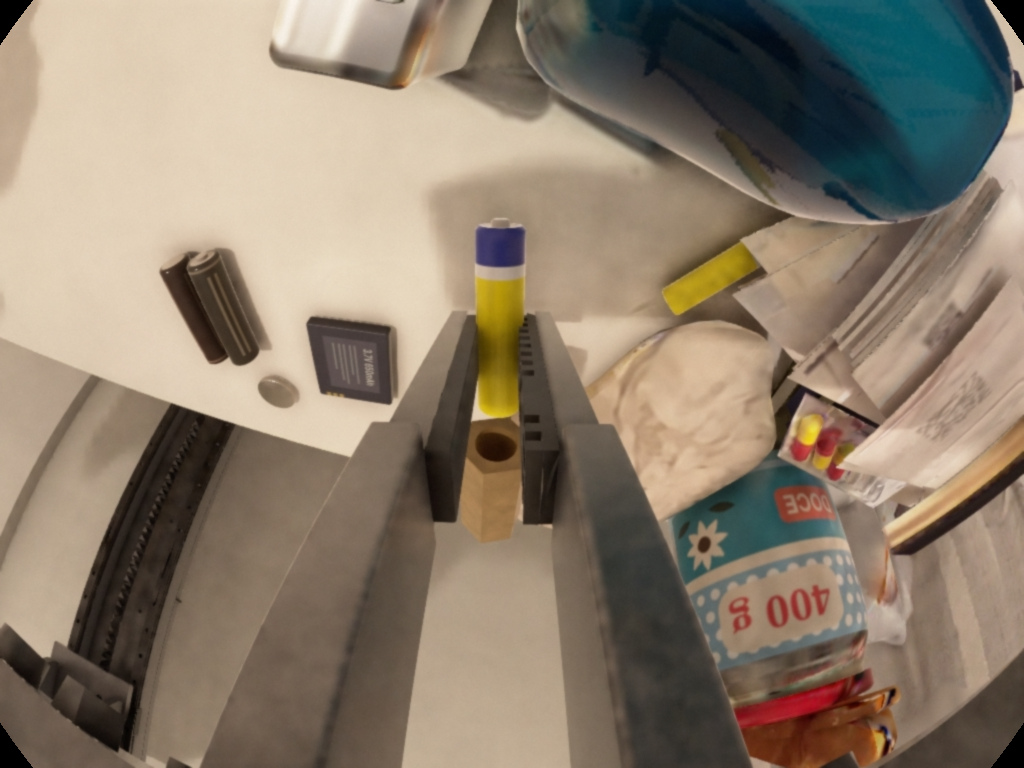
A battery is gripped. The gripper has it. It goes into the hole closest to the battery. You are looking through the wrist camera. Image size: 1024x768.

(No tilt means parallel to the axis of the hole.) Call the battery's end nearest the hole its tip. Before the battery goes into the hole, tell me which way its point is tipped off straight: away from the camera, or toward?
Toward
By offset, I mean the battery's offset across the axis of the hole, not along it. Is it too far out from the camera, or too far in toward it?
Too far out from the camera, 2.2 mm.
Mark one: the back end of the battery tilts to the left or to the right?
left
